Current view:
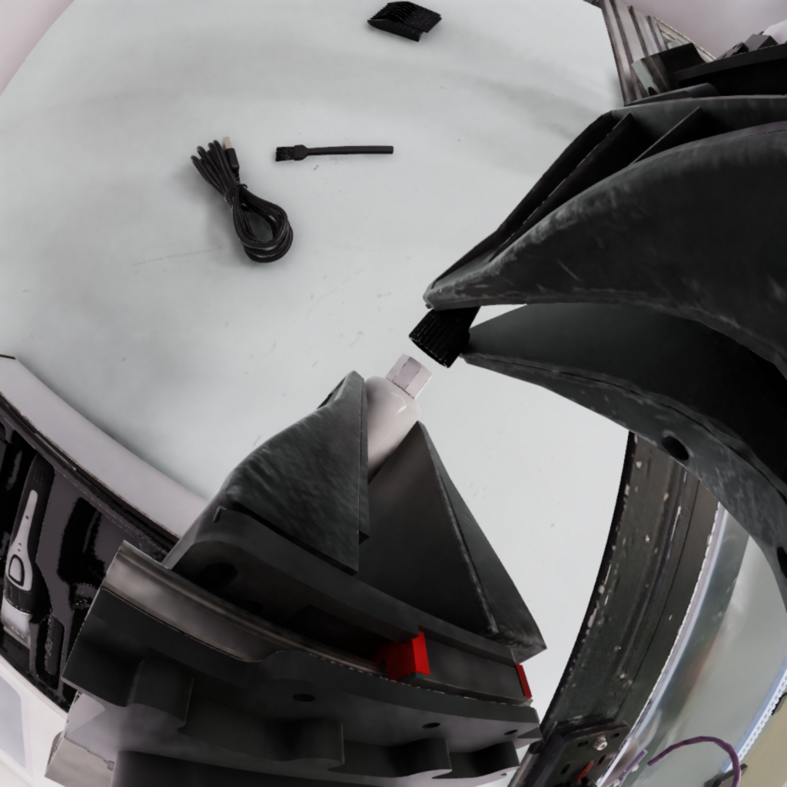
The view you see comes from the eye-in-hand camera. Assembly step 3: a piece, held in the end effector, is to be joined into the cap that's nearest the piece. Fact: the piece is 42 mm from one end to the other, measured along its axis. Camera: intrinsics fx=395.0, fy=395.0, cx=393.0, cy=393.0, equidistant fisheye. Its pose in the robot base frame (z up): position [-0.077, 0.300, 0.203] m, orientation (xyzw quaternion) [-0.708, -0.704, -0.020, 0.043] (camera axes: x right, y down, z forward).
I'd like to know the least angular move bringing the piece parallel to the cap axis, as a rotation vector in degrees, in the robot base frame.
[4, 6, -1]
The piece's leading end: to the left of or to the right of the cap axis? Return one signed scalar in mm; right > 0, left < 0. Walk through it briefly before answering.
Leading end at (417,365), cap at (428,352)
Gap along the axis ≈ 4.9 mm
Pushed straight in, it lands at (427,353)
Its miss has a component of 0.2 px left
Scale that way ≈ 3.24 px/mm
Offset = 0.2 / 3.24 = 0.1 mm
So: -0.1
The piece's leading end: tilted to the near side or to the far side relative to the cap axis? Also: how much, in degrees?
Far side, 7 deg
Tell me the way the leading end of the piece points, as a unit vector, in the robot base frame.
[-0.80, 0.61, -0.01]
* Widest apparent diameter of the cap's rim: 44 px
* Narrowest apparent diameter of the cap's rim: 4 px
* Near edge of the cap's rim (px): (429,350)
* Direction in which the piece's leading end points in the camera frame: [0.60, -0.80, 0.09]
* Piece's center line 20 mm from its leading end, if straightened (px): (377,415)
